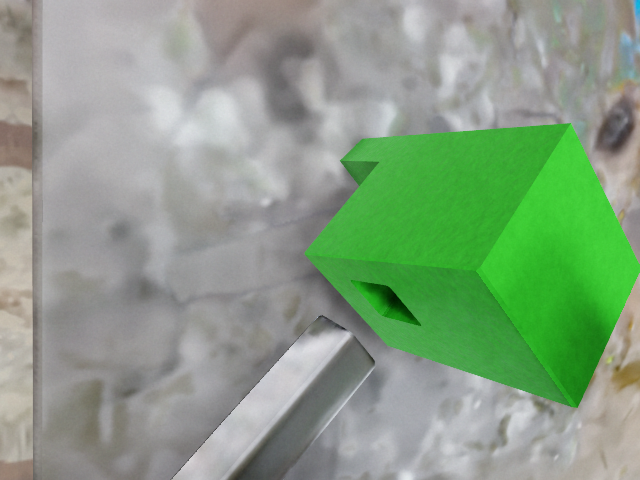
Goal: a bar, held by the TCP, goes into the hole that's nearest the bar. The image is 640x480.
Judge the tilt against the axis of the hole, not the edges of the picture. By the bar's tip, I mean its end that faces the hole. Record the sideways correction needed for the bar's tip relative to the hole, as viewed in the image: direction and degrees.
Left, 5°

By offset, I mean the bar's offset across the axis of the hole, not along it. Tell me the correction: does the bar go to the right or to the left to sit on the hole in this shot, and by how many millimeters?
To the right, 2.3 millimeters

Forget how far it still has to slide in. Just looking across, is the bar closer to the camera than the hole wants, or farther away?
farther away

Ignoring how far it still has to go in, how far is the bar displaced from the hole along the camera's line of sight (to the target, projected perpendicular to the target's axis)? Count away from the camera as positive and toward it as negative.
+1.6 mm

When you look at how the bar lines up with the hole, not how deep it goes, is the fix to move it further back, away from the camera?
No

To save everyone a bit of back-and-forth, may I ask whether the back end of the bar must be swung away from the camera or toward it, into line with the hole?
Toward

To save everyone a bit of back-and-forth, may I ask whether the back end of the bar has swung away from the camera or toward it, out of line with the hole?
Away
